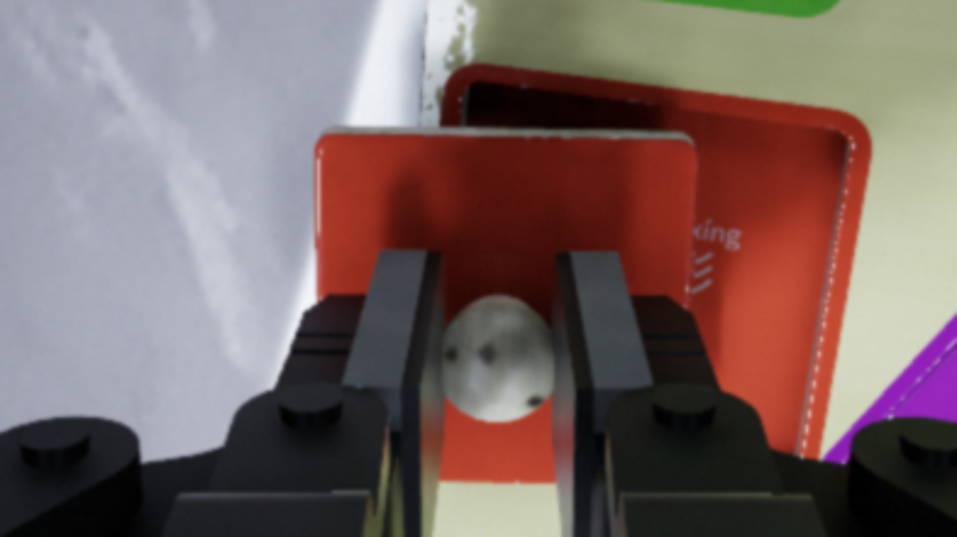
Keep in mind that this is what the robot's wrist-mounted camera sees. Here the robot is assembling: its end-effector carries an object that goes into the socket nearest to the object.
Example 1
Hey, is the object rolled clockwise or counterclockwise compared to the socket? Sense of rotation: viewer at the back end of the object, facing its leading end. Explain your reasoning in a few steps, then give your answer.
Across its leading end, its midline runs from (319,300) to (686,306)
Matched to the socket, that would run from (319,288) to (685,319)
So it's rolled about 4° counterclockwise
Final answer: Counterclockwise

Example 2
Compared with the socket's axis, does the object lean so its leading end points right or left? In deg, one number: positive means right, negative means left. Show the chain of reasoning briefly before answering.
Leading end at (503,303)
10 mm back along its center line: (502,340)
If it were straight, that would be at (486,344)
The difference has a component of 13.8 px right
At about 9.36 px/mm, that's 13.8 / 9.36 = 1.5 mm
Its back end leans asin(1.5 / 10) = 9° that way, so its leading end points left
Final answer: -9

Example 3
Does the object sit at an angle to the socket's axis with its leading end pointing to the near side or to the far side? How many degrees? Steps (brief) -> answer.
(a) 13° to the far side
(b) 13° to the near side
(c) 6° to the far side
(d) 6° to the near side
Leading end at (503,303)
10 mm back along its center line: (502,340)
If it were straight, that would be at (486,344)
The difference has a component of 8.0 px to the near side
At about 8.3 px/mm, that's 8.0 / 8.3 = 1.0 mm
Its back end leans asin(1.0 / 10) = 6° that way, so its leading end points to the far side
Final answer: c

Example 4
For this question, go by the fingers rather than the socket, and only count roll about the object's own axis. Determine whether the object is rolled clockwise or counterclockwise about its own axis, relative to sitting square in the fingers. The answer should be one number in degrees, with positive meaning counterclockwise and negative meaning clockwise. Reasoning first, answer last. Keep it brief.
Across its leading end, its midline runs from (319,300) to (686,306)
Square in the fingers, that would run from (319,302) to (686,304)
So it's rolled about 1° clockwise
Final answer: -1

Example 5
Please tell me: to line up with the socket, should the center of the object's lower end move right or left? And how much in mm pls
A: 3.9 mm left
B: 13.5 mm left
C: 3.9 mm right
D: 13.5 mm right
D

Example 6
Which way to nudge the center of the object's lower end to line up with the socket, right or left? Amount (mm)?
13.5 mm right

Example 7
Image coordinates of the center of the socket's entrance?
(632,282)

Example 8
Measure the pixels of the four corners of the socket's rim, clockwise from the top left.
(461,77), (855,130), (796,478), (435,418)

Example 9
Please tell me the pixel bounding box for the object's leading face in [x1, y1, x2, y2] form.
[316, 124, 695, 472]

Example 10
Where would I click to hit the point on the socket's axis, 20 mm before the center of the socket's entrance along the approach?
(615,363)

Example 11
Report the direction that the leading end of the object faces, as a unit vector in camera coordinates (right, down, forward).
[0.00, -0.25, 0.97]

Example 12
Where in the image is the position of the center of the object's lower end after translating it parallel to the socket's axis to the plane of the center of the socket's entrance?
(514,274)

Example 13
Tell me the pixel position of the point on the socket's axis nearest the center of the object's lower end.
(626,312)
